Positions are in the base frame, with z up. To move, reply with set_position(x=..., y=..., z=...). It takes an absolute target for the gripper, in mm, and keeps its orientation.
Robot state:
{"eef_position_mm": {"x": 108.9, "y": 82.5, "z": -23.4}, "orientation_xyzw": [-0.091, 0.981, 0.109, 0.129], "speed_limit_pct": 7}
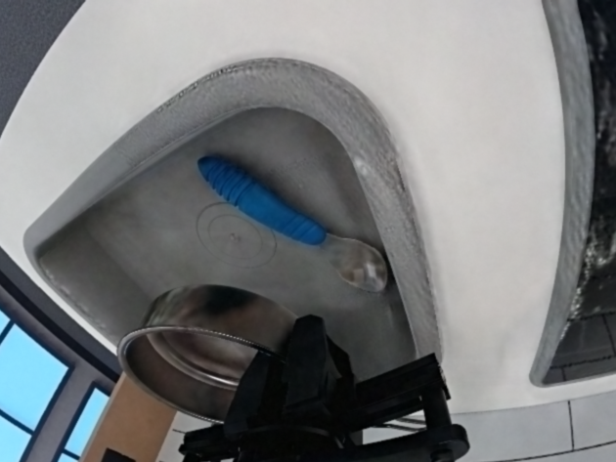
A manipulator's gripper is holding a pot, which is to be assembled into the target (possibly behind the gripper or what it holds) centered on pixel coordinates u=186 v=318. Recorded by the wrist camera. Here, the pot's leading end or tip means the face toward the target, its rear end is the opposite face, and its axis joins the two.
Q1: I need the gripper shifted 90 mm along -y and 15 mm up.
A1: set_position(x=108.9, y=-7.5, z=-8.4)
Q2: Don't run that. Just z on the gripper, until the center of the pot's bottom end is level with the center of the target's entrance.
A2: set_position(x=108.9, y=82.5, z=-30.1)
